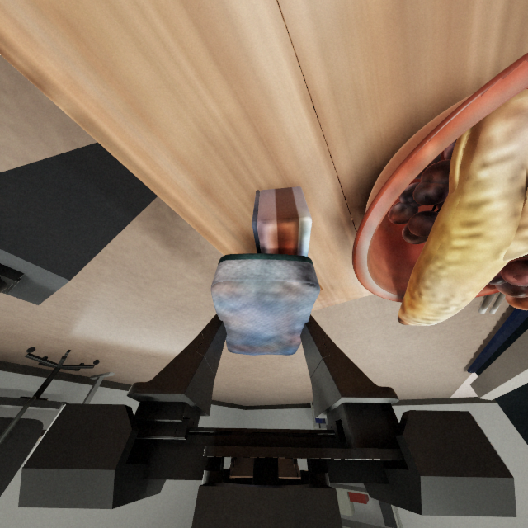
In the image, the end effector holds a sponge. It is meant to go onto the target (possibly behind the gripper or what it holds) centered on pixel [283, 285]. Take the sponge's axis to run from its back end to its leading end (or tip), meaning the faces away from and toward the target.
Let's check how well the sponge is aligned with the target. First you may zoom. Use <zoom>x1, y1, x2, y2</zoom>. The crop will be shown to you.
<zoom>140, 170, 350, 380</zoom>
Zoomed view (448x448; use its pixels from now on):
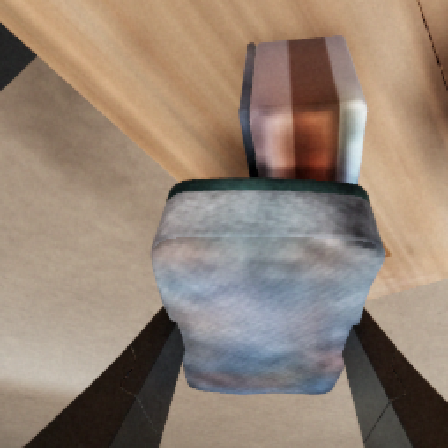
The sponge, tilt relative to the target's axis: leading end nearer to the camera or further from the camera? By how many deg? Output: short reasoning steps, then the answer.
Leading end at [264, 277]
20 mm back along its center line: [264, 321]
If it were straight, that would be at [263, 323]
The difference has a component of 1.4 px nearer to the camera
At about 1.23 px/mm, that's 1.4 / 1.23 = 1.1 mm
Its back end leans asin(1.1 / 20) = 3° that way, so its leading end points further from the camera
Answer: Further, 3°
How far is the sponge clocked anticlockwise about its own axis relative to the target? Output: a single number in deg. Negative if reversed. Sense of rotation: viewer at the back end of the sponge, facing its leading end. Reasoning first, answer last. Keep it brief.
Across its leading end, its midline runs from [184, 275] to [345, 279]
Matched to the target, that would run from [186, 281] to [345, 273]
So it's rolled about 7° clockwise
Answer: -7
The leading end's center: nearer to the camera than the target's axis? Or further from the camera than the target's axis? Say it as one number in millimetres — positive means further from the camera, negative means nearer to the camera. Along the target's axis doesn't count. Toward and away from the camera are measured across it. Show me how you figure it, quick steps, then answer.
Leading end at [264, 277], target at [306, 245]
Gap along the axis ≈ 14.6 mm
Pushed straight on, it lands at [265, 249]
Its miss has a component of 3.3 px further from the camera
Scale that way ≈ 1.38 px/mm
Offset = 3.3 / 1.38 = 2.4 mm
Answer: 2.4
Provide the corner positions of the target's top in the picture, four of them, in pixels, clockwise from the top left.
[236, 112], [369, 102], [344, 317], [273, 319]
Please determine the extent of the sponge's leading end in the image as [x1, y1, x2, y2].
[161, 173, 372, 341]
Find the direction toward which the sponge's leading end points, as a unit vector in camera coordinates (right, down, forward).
[0.01, -0.67, 0.74]
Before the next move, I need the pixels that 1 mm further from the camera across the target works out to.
1.4
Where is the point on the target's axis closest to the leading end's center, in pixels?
[308, 273]
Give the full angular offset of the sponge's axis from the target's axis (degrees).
3°
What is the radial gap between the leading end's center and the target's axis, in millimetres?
18.1 mm
